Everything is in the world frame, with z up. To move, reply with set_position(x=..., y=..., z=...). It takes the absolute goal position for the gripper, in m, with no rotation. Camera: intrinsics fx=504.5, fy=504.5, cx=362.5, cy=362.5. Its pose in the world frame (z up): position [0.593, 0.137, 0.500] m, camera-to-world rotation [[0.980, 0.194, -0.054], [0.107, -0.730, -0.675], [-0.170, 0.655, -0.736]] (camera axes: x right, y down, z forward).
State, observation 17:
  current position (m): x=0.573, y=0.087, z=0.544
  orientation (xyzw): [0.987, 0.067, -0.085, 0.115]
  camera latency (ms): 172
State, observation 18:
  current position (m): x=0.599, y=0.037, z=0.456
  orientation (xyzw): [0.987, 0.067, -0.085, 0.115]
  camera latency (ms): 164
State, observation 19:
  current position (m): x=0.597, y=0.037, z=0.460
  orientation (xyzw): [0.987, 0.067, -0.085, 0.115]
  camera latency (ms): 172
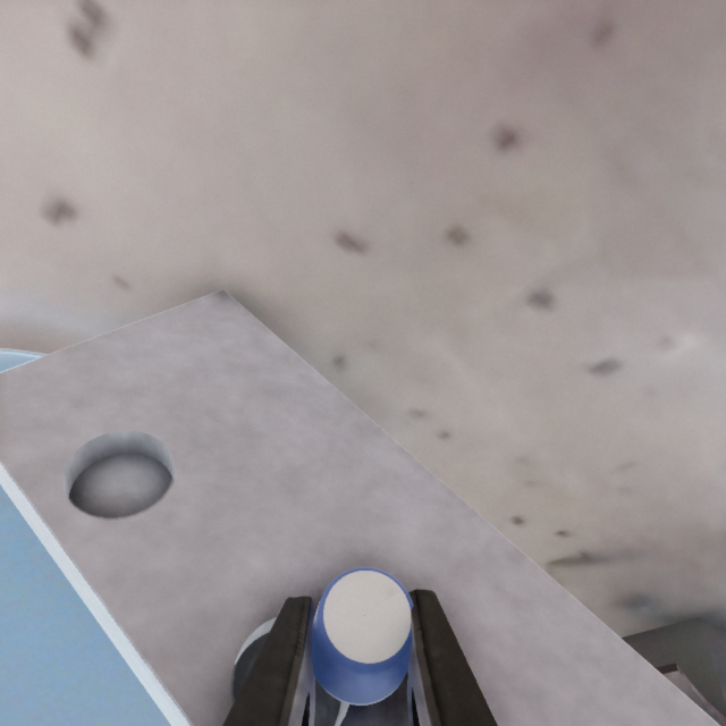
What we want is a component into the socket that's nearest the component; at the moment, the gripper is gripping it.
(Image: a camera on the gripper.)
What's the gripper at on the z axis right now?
0.460 m

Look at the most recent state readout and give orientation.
[0.987, 0.067, -0.085, 0.115]
